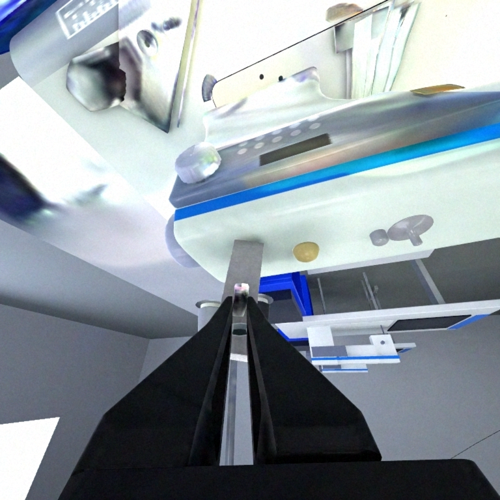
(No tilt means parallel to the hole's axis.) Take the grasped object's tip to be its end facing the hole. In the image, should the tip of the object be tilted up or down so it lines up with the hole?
up
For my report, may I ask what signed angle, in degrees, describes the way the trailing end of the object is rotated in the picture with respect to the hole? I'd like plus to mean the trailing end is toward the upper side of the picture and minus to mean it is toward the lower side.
+14°
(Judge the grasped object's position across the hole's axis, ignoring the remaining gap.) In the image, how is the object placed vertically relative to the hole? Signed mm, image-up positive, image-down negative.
+6 mm
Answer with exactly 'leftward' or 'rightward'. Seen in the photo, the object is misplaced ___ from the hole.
leftward
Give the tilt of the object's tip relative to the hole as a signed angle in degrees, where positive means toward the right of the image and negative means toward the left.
-3°
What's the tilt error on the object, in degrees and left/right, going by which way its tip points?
3° left
